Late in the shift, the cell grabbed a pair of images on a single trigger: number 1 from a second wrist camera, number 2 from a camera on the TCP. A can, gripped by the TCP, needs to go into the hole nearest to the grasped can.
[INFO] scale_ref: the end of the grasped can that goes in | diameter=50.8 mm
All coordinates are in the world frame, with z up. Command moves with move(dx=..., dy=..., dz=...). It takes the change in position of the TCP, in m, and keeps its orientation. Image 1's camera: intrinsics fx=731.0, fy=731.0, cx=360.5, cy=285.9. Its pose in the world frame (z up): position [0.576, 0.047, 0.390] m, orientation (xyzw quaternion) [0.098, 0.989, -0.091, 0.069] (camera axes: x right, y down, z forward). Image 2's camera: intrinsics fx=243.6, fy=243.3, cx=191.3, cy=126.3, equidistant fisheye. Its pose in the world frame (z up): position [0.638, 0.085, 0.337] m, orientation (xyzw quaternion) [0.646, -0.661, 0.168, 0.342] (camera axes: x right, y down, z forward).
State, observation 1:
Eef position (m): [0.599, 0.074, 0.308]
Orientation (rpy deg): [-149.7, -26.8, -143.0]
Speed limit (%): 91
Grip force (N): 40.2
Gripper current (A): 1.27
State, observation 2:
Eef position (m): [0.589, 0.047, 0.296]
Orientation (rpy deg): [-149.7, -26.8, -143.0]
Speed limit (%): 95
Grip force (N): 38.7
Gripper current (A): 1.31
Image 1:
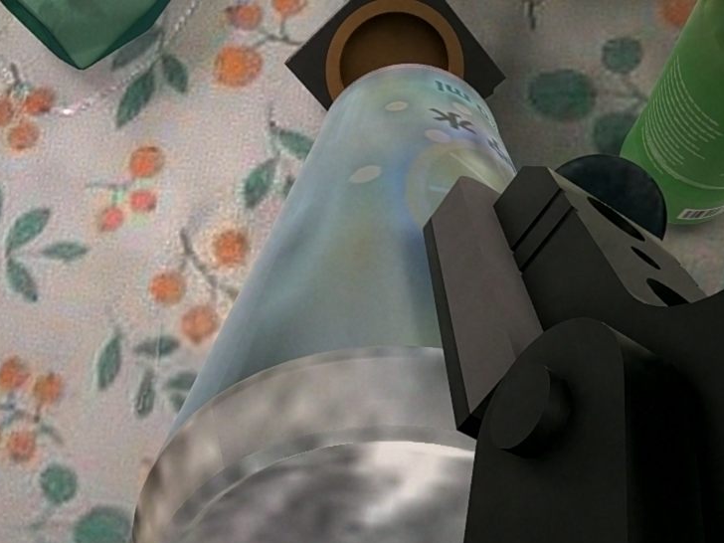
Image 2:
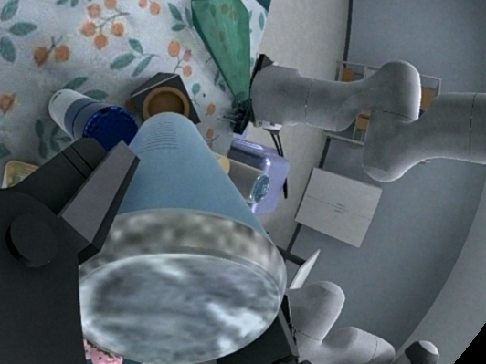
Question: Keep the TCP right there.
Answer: move(dx=0.000, dy=0.000, dz=0.000)
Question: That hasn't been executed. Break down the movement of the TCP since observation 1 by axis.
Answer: [-0.010, -0.027, -0.012]
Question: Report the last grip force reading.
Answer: 38.7 N
